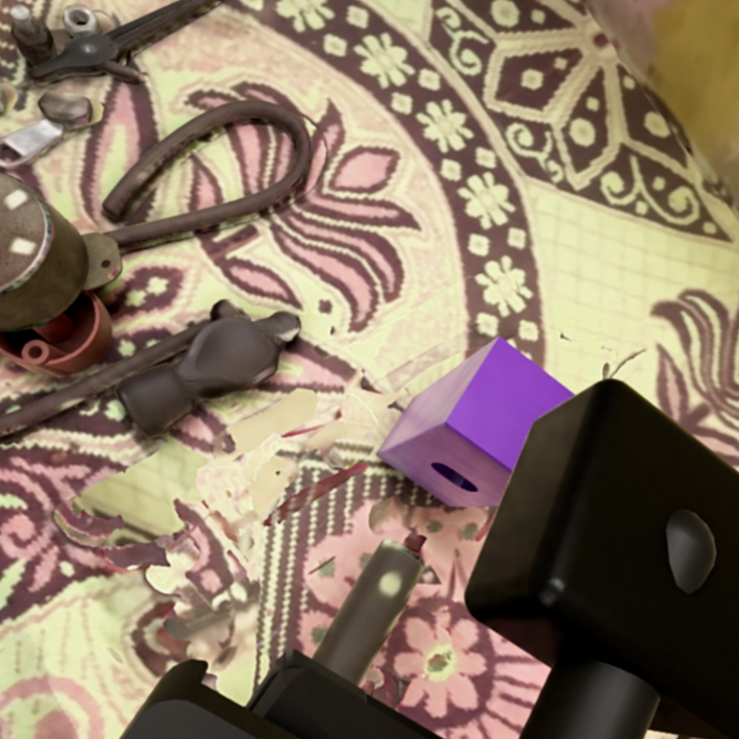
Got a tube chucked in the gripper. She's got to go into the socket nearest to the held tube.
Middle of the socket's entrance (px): (454, 477)
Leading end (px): (405, 549)
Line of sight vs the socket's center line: 75.7 degrees
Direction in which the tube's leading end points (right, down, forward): [0.50, -0.80, 0.33]
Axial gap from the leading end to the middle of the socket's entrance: 33.3 mm
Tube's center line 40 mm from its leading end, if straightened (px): (346, 647)
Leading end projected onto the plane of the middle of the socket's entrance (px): (450, 476)
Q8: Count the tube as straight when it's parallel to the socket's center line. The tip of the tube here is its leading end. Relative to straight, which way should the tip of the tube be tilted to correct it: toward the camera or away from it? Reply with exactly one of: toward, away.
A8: toward
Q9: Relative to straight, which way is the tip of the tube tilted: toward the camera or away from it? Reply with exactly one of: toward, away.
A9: away
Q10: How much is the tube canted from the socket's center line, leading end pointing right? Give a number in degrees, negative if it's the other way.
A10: -1.4
